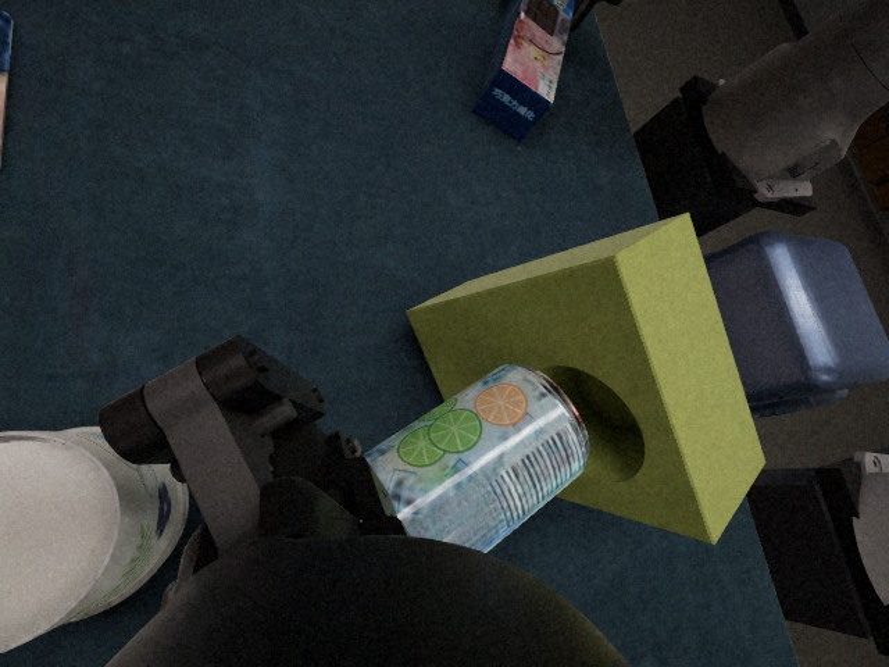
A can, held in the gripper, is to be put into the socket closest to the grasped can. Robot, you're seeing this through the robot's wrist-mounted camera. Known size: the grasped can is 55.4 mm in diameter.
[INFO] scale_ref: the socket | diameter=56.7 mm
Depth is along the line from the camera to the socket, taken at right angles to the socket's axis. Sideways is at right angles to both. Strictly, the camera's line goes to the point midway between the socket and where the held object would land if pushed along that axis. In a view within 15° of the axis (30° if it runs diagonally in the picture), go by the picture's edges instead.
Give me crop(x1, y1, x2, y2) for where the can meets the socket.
crop(270, 240, 660, 630)
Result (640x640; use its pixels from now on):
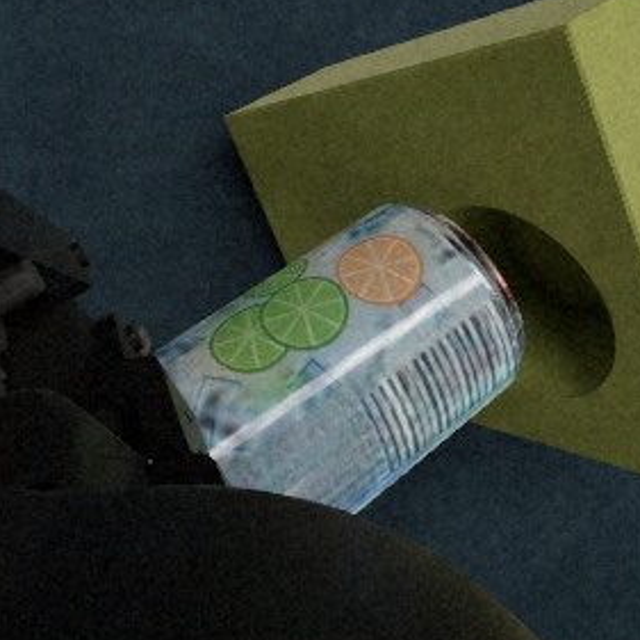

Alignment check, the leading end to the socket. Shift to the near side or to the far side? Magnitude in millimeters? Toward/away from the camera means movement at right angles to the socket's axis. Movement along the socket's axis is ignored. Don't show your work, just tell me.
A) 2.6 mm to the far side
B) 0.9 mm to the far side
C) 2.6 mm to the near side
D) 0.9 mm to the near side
C

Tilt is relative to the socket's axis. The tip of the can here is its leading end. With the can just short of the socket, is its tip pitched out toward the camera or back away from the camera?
Out toward the camera

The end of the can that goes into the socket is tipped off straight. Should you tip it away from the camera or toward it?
away

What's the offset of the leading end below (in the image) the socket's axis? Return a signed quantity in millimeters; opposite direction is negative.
-13.0

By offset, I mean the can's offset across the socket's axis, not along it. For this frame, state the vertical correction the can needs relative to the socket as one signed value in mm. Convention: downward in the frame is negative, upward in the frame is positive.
-13.0 mm

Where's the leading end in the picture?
[452, 283]

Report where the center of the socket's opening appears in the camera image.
[509, 303]

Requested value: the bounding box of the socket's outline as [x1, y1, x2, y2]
[425, 206, 615, 397]

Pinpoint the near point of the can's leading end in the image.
[485, 250]

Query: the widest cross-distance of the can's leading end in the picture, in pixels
197

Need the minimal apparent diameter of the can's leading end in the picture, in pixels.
83

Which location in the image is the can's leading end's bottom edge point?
[516, 363]

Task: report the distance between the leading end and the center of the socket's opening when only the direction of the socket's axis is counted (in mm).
8.1

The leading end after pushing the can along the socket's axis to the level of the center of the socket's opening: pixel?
[470, 268]
